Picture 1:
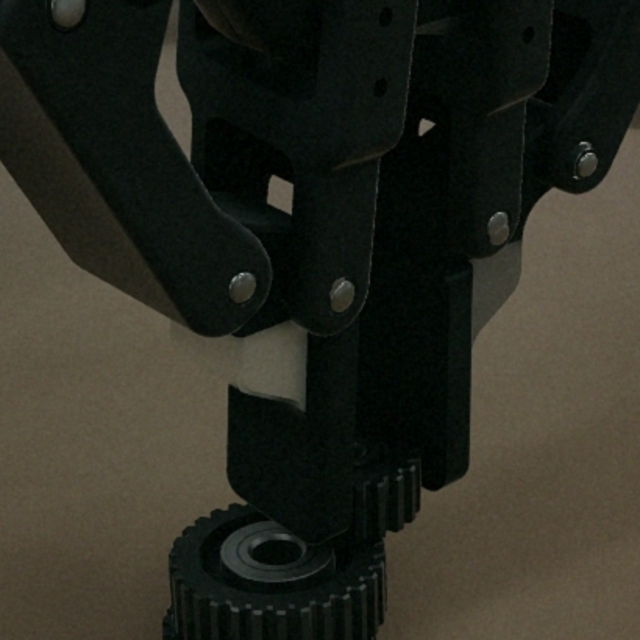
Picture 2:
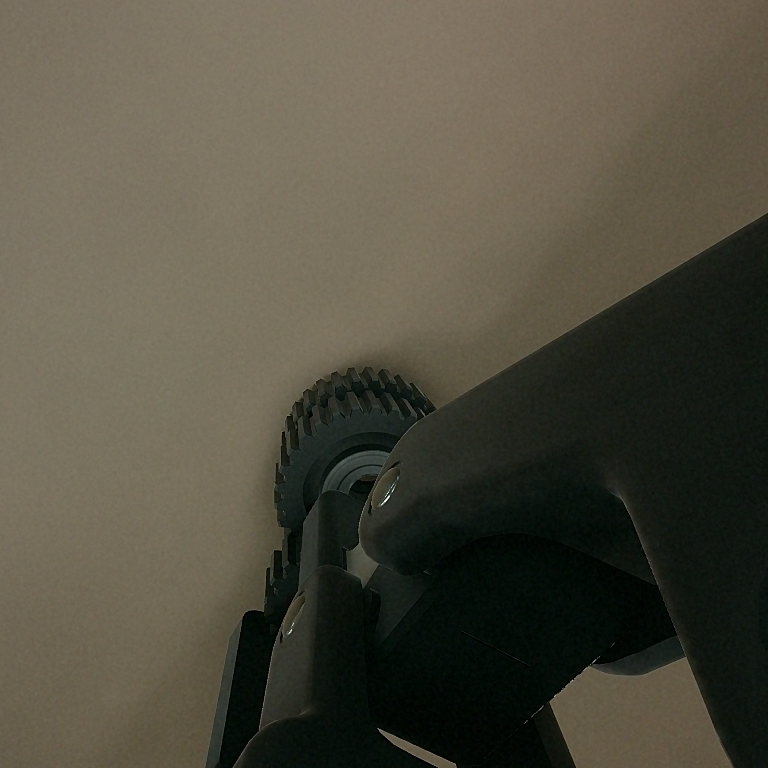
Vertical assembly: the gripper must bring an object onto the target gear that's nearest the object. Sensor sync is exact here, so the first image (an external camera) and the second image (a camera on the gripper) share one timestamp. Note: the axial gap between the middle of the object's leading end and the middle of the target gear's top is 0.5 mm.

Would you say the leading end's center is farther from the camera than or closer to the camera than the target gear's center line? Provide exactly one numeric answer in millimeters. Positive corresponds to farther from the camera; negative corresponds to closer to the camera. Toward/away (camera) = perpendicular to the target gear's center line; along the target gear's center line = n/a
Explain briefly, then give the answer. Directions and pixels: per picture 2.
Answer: Picture 2: leading end at [330, 577], target gear at [371, 497]
Picture 1: leading end at [349, 505], target gear at [276, 549]
Let g be the gap along the axis, d the offset away from picture 2's camera, and s the offset to the right in picture 2
s ≈ -9.7 mm
In picture 2 it looks 10.7 mm out along the axis: 0.42 g + 0.9 d + 0.09 s = 10.7
In picture 1 it looks 6.2 mm out along the axis: 0.85 g + 0.52 d + 0.08 s = 6.2
Solving: g = 0.5 mm, d = 12.6 mm
Answer: 12.6
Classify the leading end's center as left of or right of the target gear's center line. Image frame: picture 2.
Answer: left
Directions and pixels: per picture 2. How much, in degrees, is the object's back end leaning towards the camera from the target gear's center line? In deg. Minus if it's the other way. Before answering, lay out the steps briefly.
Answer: If it were straight, the object would be seen about 30° from end-on
It's seen about 30° from end-on
Its back end leans 30 - 30 = 0°
Answer: 0
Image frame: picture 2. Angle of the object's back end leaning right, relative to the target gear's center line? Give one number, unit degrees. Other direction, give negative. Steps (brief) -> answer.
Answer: Leading end at [330, 577]
10 mm back along its center line: [334, 609]
If it were straight, that would be at [335, 609]
The difference has a component of 0.4 px left
At about 6.34 px/mm, that's 0.4 / 6.34 = 0.1 mm
Its back end leans asin(0.1 / 10) = 1° that way, so its leading end points right
Answer: -1
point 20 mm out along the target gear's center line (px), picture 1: [271, 430]
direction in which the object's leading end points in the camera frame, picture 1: [0.03, 0.92, 0.39]
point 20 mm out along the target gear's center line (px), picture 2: [389, 553]
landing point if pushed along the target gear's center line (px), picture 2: [330, 575]
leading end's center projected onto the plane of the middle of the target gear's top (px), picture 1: [349, 508]
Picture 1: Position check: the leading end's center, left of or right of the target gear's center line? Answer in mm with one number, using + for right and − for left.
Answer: 11.3
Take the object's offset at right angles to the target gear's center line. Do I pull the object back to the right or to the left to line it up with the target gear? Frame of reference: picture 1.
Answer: left
